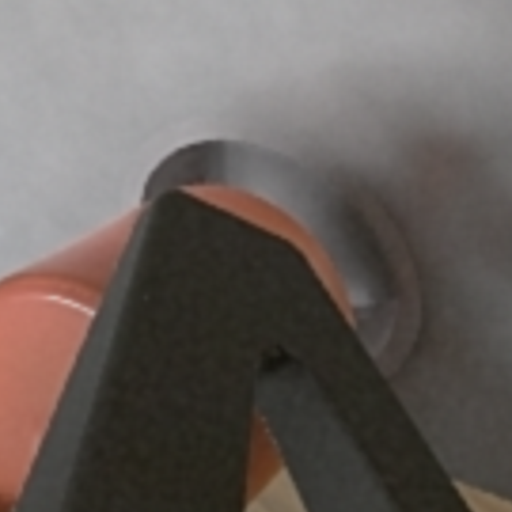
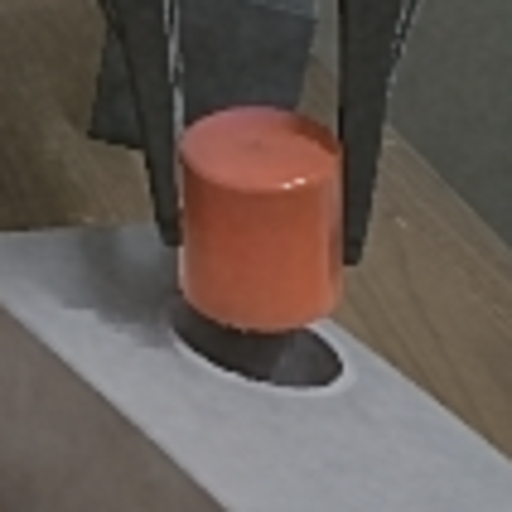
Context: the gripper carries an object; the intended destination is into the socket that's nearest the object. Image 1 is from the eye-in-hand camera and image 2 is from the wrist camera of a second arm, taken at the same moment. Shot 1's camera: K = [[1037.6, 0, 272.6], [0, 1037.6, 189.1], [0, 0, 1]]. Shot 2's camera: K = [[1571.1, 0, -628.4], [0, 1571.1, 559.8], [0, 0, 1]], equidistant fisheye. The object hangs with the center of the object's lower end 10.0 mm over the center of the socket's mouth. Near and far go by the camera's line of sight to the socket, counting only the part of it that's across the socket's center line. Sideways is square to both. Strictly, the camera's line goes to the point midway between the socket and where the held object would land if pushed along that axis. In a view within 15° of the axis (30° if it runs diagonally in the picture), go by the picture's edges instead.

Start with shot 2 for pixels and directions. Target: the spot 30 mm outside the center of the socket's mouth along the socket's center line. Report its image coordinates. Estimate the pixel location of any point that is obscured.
(300, 172)
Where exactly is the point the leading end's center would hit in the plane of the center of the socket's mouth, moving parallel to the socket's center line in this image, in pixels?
(247, 338)
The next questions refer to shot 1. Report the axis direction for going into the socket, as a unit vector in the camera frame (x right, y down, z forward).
[0.46, -0.53, 0.71]
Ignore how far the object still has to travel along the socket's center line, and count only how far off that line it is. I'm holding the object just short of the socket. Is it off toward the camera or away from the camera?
It's off toward the camera.
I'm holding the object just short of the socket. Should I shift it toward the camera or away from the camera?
I should shift it away from the camera.
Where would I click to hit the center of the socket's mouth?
(261, 265)
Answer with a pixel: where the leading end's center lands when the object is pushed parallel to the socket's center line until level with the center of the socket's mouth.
(273, 260)
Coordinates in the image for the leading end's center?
(225, 319)
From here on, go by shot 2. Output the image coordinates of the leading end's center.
(261, 283)
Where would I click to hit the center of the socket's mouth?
(257, 341)
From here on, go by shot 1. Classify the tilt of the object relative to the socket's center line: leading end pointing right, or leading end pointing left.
Right
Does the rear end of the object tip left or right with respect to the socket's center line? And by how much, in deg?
Left, 8°
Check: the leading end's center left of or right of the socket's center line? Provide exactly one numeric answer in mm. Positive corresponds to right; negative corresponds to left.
0.6
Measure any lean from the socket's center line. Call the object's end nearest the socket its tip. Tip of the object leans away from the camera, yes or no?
Yes
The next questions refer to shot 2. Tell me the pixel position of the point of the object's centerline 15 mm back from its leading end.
(261, 202)
